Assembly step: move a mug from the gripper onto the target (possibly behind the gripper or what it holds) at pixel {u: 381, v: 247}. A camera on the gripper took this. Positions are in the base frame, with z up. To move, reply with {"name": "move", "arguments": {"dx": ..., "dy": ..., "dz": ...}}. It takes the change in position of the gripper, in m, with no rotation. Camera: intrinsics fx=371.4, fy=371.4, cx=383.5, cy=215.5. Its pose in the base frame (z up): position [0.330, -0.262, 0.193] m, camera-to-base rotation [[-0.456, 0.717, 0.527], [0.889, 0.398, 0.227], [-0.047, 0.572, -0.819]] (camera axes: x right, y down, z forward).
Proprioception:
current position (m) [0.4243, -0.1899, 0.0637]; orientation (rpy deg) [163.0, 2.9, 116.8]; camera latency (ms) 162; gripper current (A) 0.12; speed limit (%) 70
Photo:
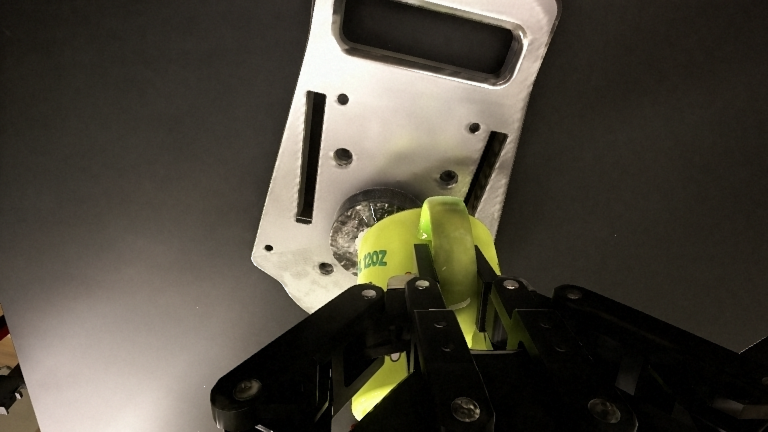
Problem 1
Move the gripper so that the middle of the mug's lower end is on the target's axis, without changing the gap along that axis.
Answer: {"name": "move", "arguments": {"dx": 0.0189, "dy": -0.0231, "dz": 0.0000}}
